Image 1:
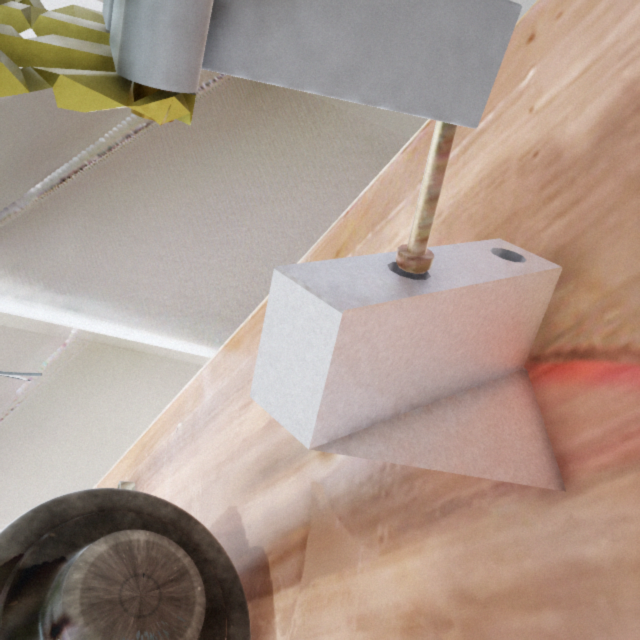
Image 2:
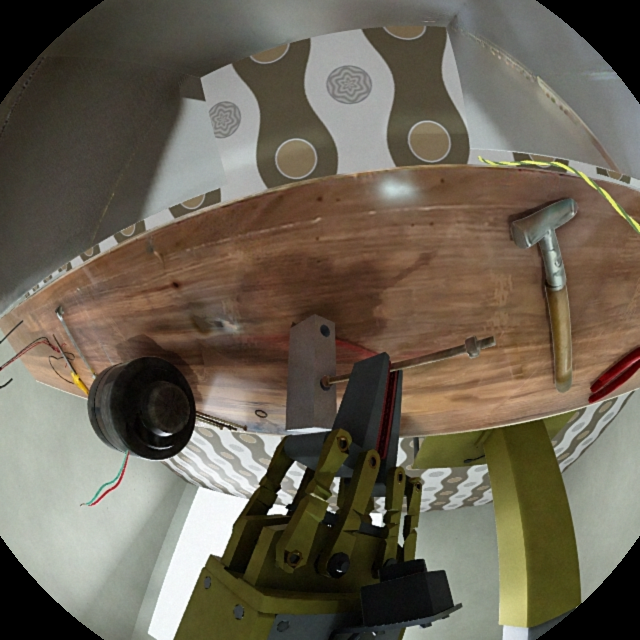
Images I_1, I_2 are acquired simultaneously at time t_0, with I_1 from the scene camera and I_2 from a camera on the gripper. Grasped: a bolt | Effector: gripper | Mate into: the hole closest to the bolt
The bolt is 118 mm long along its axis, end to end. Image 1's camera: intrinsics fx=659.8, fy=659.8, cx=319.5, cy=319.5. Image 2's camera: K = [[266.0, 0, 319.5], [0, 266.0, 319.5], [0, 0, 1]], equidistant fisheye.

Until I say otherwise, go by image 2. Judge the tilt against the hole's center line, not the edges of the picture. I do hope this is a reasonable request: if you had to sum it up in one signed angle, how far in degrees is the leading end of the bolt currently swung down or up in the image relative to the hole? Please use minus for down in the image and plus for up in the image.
+4°
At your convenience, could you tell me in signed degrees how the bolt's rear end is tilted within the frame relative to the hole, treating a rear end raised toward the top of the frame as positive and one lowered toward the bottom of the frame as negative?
-4°
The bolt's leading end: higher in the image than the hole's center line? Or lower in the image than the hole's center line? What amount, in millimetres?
higher, 1.9 mm
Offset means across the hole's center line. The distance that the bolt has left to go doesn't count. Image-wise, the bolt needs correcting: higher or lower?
Lower
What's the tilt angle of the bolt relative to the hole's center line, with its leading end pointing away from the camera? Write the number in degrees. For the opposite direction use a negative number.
1
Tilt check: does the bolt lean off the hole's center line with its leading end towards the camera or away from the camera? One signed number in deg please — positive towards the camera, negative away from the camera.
-1
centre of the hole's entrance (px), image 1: [409, 270]
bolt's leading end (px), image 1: [412, 267]
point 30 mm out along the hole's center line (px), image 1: [445, 143]
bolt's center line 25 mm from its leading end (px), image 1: [437, 163]
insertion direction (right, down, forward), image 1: [-0.20, 0.88, 0.43]
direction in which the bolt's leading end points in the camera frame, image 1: [-0.15, 0.86, 0.48]
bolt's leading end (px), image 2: [325, 381]
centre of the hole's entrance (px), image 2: [325, 384]
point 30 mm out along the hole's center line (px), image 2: [356, 374]
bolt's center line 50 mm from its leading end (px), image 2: [382, 369]
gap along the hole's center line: 0.4 mm
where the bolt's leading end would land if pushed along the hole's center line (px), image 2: [324, 381]
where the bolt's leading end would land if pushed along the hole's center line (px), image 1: [411, 268]
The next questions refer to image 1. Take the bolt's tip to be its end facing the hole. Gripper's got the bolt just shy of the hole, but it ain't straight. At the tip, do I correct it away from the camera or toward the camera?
Toward
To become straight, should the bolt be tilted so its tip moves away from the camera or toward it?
It should be tilted so its tip moves toward the camera.
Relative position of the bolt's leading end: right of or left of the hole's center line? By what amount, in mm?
right, 0.5 mm
